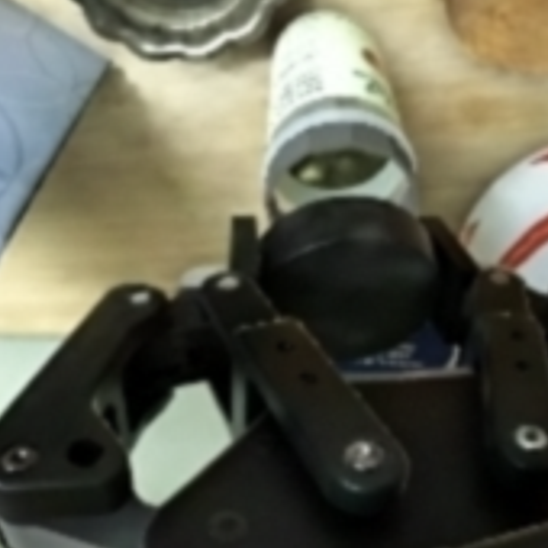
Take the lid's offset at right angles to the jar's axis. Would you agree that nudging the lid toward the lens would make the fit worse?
No
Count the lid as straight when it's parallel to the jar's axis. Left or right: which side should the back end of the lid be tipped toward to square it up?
Left
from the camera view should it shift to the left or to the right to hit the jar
to the right
